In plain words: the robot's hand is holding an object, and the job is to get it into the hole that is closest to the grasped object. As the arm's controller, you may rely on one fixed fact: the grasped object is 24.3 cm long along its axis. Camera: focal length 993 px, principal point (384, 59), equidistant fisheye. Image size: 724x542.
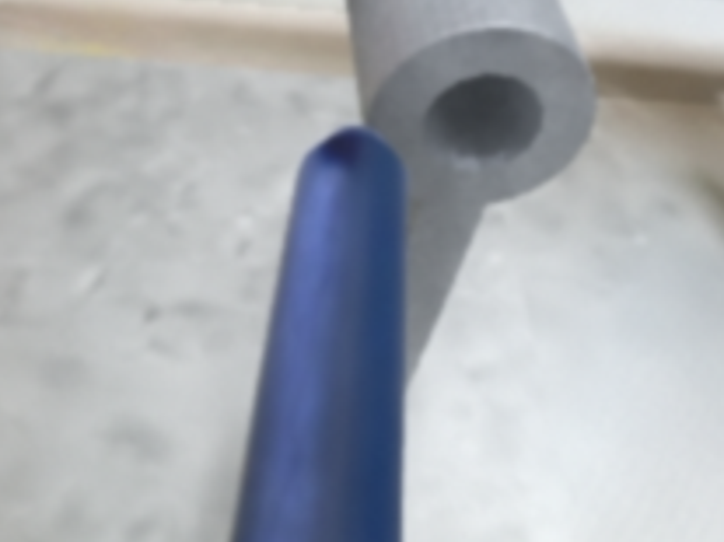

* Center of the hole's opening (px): (483, 124)
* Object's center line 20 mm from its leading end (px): (341, 308)
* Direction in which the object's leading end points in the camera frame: [0.04, -0.56, 0.83]
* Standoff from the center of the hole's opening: 4 mm
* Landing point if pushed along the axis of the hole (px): (352, 122)
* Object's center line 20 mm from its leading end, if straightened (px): (377, 316)
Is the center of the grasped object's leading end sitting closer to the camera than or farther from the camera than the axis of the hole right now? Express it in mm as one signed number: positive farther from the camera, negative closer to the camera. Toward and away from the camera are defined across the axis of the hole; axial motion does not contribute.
-4
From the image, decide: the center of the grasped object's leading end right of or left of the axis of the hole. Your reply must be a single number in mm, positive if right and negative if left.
-12
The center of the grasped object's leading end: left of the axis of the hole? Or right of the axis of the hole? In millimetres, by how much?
12 mm left
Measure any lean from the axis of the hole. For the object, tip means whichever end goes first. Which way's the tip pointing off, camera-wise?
Away from the camera.
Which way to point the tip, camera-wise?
Toward the camera.
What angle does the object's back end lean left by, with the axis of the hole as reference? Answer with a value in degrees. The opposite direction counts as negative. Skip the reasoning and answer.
+8
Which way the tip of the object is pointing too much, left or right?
It points too much to the right.
